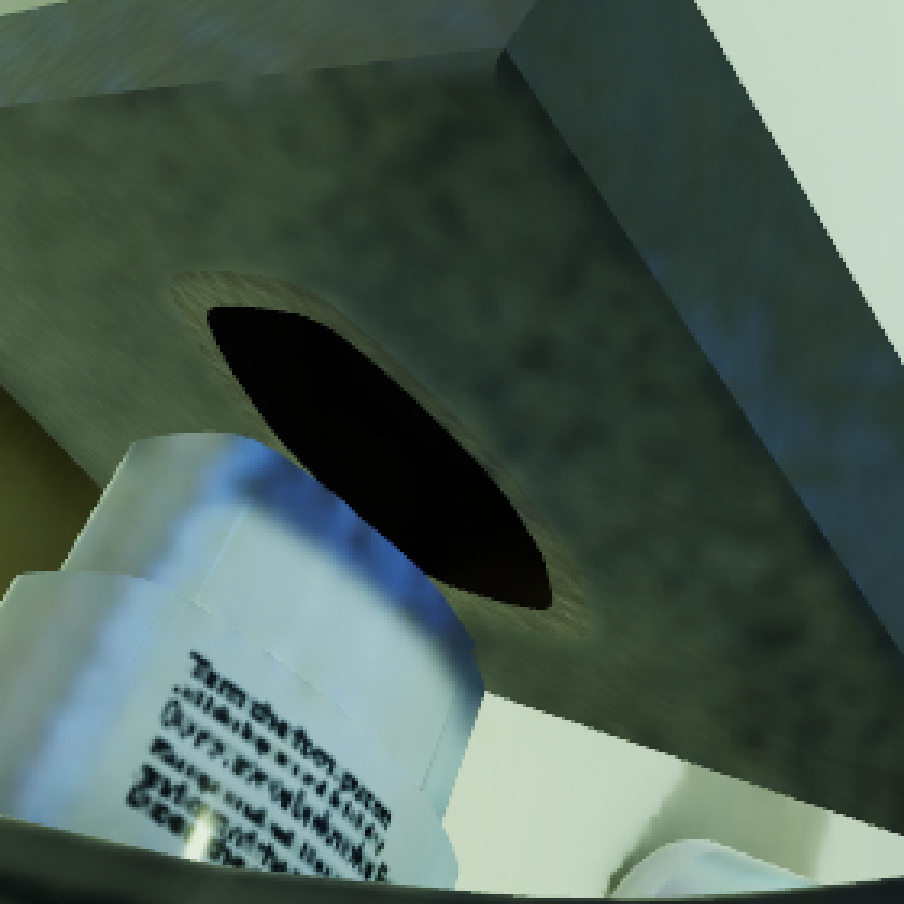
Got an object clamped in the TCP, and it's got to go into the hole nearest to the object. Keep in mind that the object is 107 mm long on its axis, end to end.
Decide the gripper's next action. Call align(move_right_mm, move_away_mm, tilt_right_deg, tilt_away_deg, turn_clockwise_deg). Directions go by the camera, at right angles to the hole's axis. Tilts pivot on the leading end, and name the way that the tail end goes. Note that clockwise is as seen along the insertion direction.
align(-0.3, 0.1, -9, 10, 0)
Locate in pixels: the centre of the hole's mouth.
(381, 463)
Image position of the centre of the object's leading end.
(311, 575)
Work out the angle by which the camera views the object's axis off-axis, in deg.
65°
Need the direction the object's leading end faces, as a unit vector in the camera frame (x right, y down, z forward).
[0.40, -0.70, 0.59]
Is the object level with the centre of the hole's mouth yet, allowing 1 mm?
No
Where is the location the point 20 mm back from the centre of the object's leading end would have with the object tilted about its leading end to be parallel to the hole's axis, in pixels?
(181, 775)
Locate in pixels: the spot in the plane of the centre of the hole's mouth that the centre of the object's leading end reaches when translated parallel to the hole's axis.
(384, 464)
